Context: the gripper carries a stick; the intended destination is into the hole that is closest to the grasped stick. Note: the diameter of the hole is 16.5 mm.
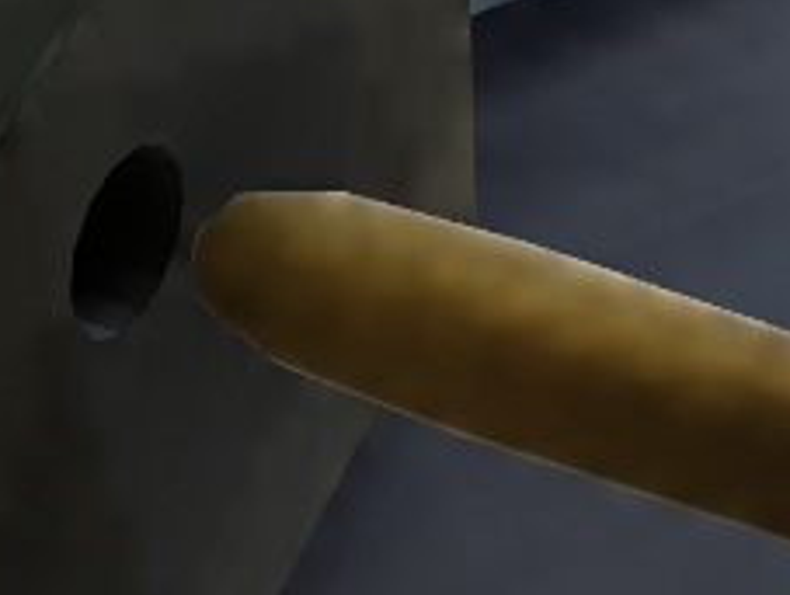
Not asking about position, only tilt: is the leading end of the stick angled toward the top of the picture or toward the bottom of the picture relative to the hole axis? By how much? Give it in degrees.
0°
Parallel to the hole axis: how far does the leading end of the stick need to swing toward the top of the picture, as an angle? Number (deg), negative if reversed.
0
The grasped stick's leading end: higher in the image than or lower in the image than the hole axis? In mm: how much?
1.8 mm higher
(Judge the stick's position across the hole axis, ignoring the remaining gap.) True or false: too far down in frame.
False
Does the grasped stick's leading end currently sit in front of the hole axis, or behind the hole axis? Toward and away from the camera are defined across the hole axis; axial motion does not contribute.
In front
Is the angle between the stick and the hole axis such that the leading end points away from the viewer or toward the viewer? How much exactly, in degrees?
1° away
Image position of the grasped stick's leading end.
(202, 243)
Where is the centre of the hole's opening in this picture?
(129, 244)
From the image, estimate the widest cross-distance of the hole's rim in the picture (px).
204
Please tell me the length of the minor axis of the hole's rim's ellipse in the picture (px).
95
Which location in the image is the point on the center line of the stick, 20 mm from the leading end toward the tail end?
(460, 329)
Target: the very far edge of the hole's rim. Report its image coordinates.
(172, 257)
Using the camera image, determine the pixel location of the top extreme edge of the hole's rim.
(163, 145)
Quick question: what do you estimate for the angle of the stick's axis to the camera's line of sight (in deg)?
65
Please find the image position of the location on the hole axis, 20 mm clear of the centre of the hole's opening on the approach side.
(362, 323)
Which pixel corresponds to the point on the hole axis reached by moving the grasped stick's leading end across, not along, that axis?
(204, 269)
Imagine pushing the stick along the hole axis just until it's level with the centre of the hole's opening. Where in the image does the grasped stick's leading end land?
(126, 218)
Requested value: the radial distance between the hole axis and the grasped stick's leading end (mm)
2.7
